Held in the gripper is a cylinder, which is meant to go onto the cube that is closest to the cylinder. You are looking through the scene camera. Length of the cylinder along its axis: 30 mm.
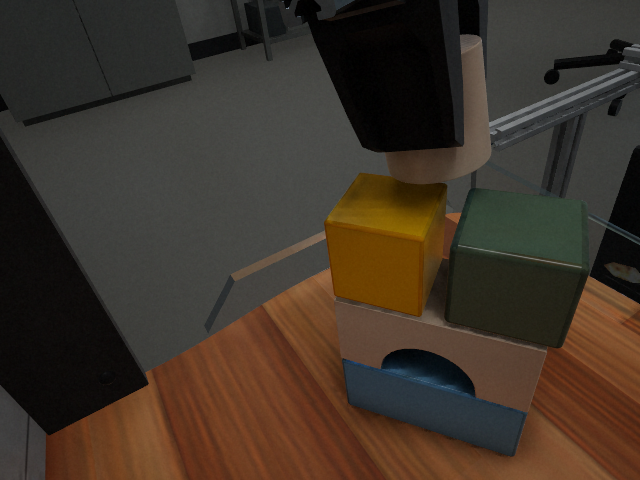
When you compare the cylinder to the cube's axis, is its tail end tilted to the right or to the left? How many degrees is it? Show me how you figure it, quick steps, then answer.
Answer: Lower end at [438, 160]
10 mm back along its center line: [433, 127]
If it were straight, that would be at [440, 127]
The difference has a component of 6.8 px to the left
At about 3.77 px/mm, that's 6.8 / 3.77 = 1.8 mm
Its tail end leans asin(1.8 / 10) = 10° that way, so its lower end points to the right
Answer: 10° left
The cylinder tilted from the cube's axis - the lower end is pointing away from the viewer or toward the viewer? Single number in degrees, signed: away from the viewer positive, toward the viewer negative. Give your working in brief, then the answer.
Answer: Lower end at [438, 160]
10 mm back along its center line: [433, 127]
If it were straight, that would be at [440, 127]
The difference has a component of 1.0 px away from the viewer
At about 1.53 px/mm, that's 1.0 / 1.53 = 0.7 mm
Its tail end leans asin(0.7 / 10) = 4° that way, so its lower end points toward the viewer
Answer: -4
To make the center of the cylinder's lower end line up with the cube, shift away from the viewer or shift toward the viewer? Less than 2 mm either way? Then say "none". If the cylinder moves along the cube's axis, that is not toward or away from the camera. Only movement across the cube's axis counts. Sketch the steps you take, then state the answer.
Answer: Lower end at [438, 160], cube at [387, 200]
Gap along the axis ≈ 6.4 mm
Pushed straight on, it lands at [437, 179]
Its miss has a component of 20.4 px away from the viewer
Scale that way ≈ 1.83 px/mm
Offset = 20.4 / 1.83 = 11.1 mm
Answer: Toward
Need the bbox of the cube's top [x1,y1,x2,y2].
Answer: [321, 170, 448, 238]
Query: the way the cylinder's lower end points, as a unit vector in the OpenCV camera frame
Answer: [0.28, 0.81, 0.51]
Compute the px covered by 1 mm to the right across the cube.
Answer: 3.6
